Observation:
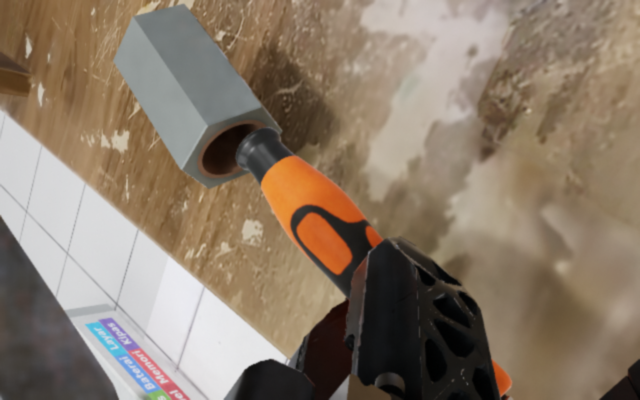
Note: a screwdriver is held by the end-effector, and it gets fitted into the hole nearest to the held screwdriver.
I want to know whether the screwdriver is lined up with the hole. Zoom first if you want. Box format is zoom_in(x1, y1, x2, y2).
zoom_in(130, 10, 470, 350)
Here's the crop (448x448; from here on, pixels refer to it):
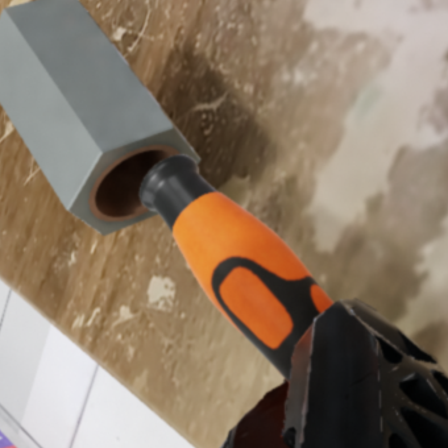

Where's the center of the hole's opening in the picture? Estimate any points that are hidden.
(137, 184)

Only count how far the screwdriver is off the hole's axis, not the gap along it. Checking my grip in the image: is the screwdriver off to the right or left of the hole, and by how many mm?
Right, 6 mm

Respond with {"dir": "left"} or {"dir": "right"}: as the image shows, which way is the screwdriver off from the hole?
{"dir": "right"}

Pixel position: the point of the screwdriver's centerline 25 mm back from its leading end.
(228, 249)

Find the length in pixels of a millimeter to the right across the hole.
4.1

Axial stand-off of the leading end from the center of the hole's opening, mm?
7 mm

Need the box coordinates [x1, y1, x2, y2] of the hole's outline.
[95, 150, 177, 217]

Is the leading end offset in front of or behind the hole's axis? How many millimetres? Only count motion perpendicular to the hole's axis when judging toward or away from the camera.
in front, 7 mm

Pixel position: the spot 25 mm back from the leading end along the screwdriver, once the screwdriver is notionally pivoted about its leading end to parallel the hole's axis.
(219, 254)

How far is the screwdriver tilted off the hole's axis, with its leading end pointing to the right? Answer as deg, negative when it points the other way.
-5

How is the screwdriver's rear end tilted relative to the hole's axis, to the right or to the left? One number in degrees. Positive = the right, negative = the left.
5

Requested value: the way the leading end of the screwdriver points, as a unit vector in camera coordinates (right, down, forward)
[-0.61, -0.68, 0.40]

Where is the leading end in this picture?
(163, 176)
